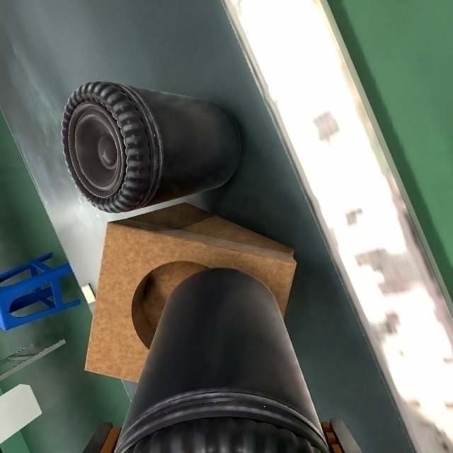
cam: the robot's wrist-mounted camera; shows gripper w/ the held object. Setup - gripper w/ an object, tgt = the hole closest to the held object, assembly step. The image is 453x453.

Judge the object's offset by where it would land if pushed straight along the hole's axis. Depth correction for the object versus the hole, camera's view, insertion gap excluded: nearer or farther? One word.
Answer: farther
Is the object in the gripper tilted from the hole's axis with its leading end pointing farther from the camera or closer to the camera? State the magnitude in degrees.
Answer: 10° closer
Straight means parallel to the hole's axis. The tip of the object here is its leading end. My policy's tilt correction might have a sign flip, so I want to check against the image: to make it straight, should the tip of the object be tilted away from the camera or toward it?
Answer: The tip should be tilted away from the camera.
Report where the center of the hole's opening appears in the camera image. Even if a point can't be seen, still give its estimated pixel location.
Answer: (184, 313)
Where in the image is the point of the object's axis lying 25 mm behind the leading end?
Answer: (221, 349)
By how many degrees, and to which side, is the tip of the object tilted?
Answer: 8° to the left
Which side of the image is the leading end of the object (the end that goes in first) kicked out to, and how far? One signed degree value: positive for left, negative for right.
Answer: 8°
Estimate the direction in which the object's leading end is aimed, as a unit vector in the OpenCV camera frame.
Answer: [-0.02, -0.31, 0.95]
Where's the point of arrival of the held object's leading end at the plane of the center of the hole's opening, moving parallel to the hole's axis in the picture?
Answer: (222, 308)
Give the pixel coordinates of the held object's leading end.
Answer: (221, 315)
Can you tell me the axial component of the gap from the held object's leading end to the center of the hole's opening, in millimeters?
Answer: 8.9
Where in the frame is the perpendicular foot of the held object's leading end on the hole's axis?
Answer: (180, 320)
